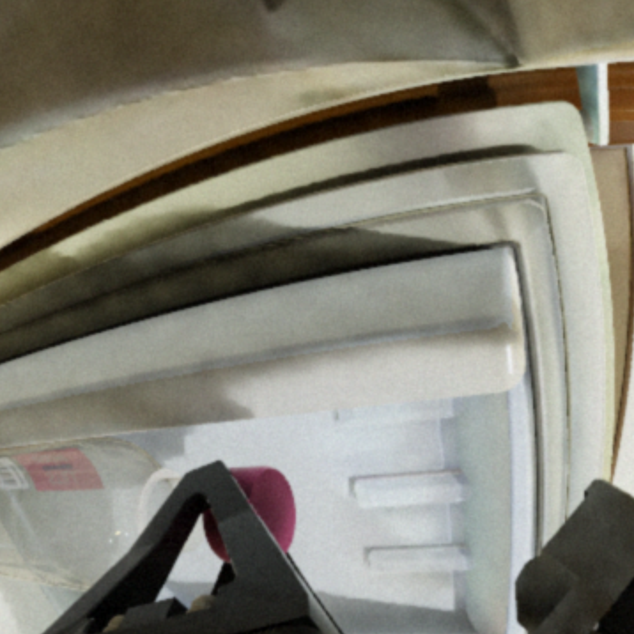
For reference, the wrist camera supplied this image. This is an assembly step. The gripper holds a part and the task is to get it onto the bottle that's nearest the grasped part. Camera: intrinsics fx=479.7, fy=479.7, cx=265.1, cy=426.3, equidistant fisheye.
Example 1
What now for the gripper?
Tilt the part's tail end 6.3 deg farther from the camera, pivoting on its leading end. Shift the part 2.0 mm closer to the camera. Then slide it straight on.
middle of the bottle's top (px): (188, 514)
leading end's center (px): (231, 515)
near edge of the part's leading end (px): (201, 515)
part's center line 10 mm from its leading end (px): (257, 515)
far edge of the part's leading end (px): (257, 515)
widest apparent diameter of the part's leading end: 95 px
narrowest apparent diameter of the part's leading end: 56 px
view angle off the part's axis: 54.5 deg
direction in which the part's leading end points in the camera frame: [-0.85, 0.11, 0.51]
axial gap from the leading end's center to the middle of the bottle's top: 15.3 mm
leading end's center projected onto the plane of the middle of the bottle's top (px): (192, 515)
